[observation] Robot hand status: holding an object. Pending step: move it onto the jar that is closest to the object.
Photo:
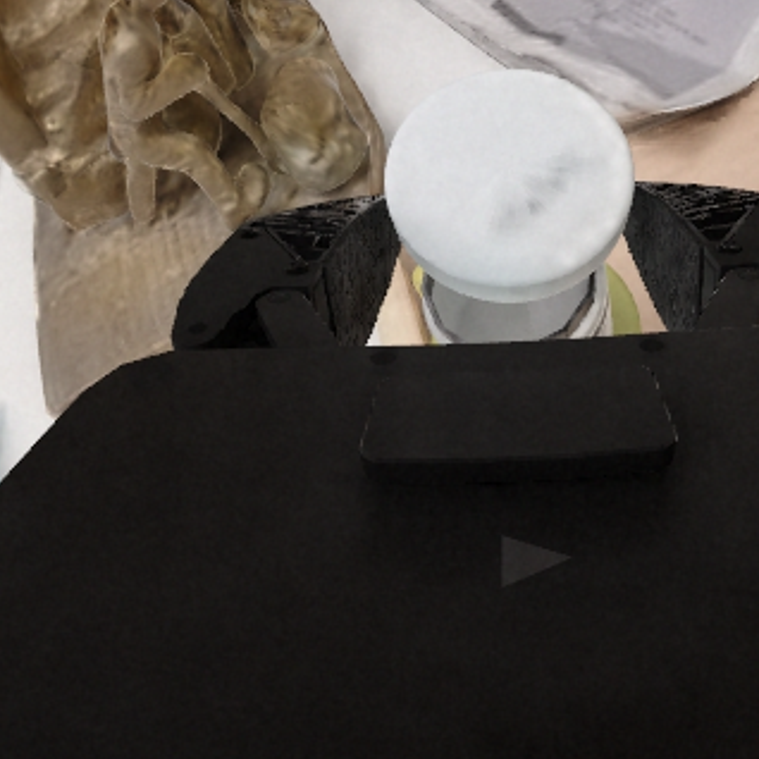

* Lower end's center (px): [509, 187]
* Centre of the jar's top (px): [506, 270]
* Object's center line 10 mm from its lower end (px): [509, 167]
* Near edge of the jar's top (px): [534, 349]
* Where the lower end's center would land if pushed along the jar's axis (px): [533, 259]
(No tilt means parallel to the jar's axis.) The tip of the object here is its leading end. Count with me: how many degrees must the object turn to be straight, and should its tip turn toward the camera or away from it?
7.5 degrees, toward the camera.
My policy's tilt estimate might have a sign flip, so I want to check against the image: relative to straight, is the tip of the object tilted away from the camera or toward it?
The tip is tilted away from the camera.
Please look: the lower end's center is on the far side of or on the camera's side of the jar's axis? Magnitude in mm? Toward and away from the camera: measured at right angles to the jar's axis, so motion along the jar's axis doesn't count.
0 mm
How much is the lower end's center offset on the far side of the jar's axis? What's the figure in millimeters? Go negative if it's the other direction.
0
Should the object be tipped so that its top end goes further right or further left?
left
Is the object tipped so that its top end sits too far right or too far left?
right
